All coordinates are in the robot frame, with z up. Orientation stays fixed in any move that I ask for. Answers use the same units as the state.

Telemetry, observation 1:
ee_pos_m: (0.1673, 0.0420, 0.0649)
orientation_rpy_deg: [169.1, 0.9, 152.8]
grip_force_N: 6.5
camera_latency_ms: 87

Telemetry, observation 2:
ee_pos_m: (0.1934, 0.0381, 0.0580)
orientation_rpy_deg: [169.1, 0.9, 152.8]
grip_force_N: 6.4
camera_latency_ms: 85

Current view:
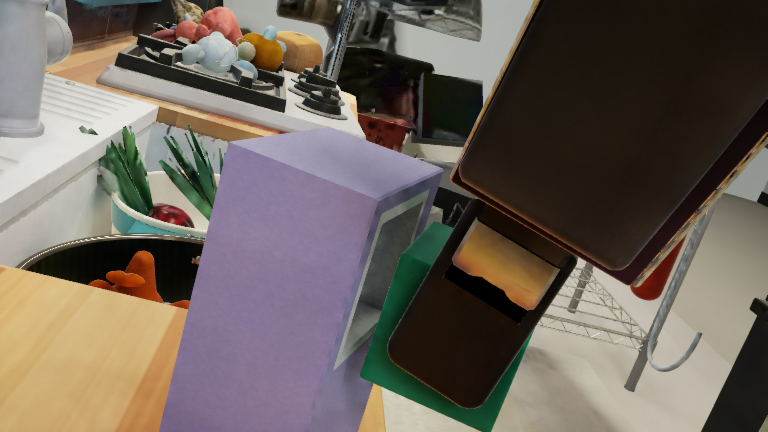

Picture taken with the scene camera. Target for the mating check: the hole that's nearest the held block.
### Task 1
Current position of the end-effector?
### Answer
(0.1934, 0.0381, 0.0580)
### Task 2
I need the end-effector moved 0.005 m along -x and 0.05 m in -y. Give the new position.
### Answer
(0.1884, -0.0119, 0.0580)
